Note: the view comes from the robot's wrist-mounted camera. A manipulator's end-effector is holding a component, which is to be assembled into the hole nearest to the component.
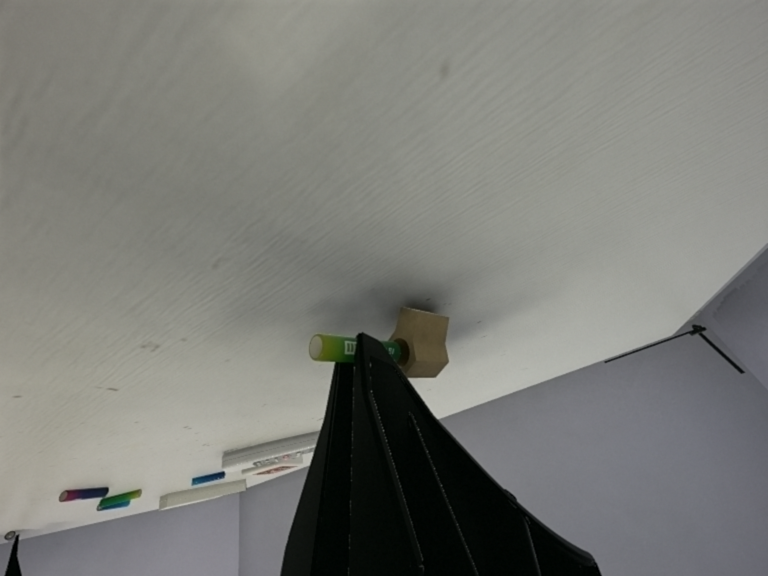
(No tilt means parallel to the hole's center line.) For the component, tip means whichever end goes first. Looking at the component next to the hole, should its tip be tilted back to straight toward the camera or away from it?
Its tip should be tilted back toward the camera.
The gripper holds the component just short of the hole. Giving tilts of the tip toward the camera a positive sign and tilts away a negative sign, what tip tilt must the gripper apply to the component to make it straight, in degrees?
+5°
